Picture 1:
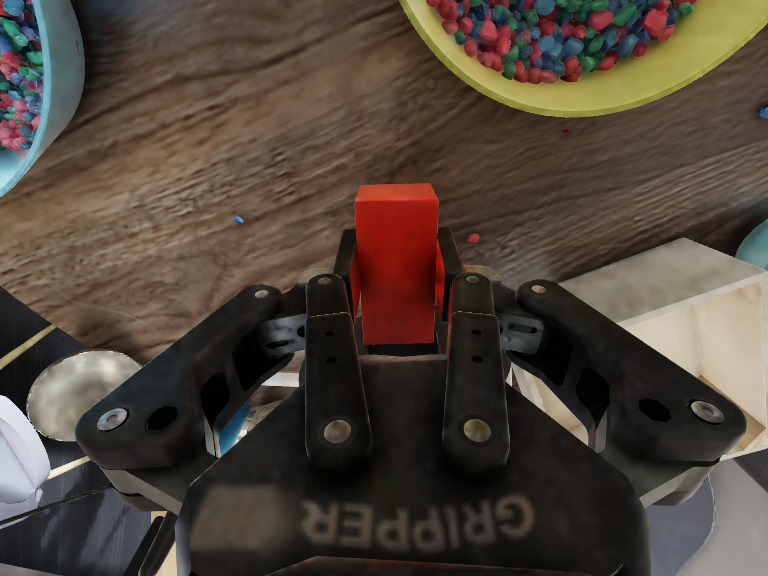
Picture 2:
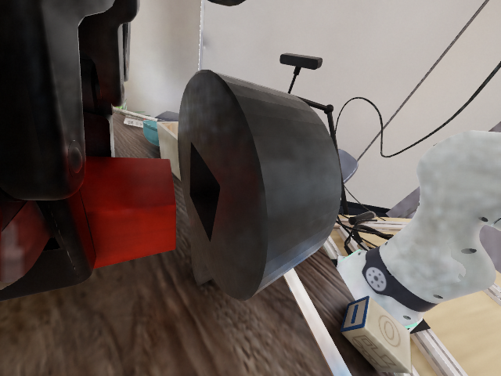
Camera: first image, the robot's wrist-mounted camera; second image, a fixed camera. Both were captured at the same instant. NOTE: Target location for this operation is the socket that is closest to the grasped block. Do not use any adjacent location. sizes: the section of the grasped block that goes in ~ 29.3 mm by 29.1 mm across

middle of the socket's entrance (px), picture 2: [200, 192]
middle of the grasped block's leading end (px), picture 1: [397, 325]
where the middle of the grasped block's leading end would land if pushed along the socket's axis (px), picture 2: [200, 198]
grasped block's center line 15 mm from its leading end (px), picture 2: [130, 207]
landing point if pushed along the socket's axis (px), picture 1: [401, 348]
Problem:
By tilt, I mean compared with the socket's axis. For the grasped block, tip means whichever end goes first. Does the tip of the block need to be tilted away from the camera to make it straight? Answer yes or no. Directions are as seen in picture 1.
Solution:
no
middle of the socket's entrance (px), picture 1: [401, 353]
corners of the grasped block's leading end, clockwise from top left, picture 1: [367, 310], [427, 309], [434, 344], [363, 345]
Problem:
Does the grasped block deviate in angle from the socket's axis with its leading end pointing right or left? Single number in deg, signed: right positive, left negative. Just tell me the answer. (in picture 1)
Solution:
-6.7
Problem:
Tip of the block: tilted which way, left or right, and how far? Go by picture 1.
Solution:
6.7° to the left
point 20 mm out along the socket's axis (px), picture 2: [150, 200]
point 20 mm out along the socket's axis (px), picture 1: [395, 314]
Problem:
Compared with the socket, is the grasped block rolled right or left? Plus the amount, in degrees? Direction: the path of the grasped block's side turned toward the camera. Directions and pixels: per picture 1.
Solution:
1.0 degrees left
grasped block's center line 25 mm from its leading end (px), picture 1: [397, 274]
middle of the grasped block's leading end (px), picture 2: [173, 203]
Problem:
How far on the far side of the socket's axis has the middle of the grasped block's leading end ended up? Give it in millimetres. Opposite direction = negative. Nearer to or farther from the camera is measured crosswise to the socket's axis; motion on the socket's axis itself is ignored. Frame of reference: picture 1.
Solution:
4
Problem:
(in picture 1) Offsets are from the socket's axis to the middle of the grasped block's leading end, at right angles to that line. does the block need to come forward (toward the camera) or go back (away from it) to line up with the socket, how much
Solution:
forward, 4 mm
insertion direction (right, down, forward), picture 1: [0.15, 0.90, 0.41]
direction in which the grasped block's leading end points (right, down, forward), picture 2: [0.86, -0.06, 0.51]
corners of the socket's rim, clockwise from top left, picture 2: [190, 140], [220, 186], [210, 243], [189, 194]
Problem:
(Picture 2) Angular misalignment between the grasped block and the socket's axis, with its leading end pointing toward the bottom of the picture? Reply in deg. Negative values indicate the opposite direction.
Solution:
6.2
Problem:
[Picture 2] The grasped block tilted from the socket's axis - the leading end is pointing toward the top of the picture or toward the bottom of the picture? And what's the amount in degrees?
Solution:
6.2 degrees down
